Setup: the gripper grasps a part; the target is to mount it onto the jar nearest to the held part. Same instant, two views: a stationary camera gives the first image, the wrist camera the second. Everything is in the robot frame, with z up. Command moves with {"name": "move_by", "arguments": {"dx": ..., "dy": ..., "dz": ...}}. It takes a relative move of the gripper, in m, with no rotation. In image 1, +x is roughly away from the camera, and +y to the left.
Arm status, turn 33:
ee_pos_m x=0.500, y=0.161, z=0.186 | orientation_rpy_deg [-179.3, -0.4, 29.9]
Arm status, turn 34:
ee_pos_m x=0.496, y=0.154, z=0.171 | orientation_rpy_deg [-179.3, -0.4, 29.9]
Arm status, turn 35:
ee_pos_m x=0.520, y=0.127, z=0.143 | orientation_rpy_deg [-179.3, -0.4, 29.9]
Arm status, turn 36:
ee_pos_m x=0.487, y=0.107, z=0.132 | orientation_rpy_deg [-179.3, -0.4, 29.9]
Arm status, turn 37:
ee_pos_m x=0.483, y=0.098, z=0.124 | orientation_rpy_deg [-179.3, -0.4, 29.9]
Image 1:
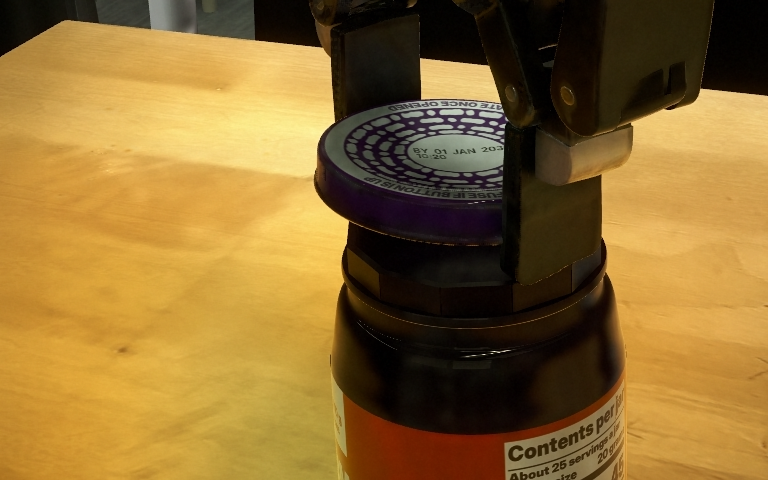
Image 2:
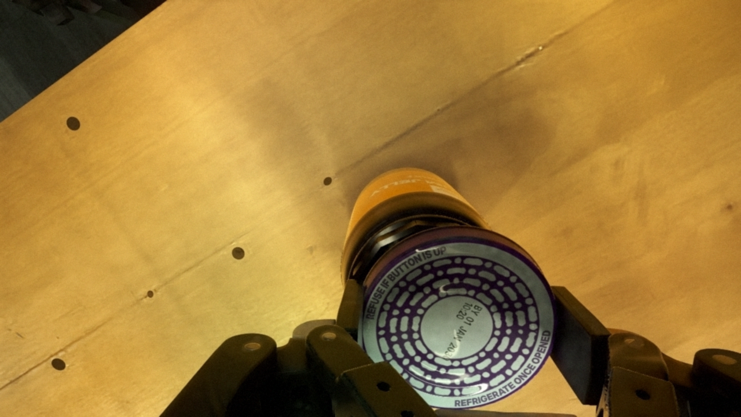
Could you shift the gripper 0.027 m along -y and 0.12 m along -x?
{"name": "move_by", "arguments": {"dx": -0.120, "dy": -0.027, "dz": 0.000}}
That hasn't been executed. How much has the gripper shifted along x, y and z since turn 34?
x=-0.013, y=-0.056, z=-0.047
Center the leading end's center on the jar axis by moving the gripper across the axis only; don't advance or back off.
{"name": "move_by", "arguments": {"dx": -0.007, "dy": -0.003, "dz": 0.000}}
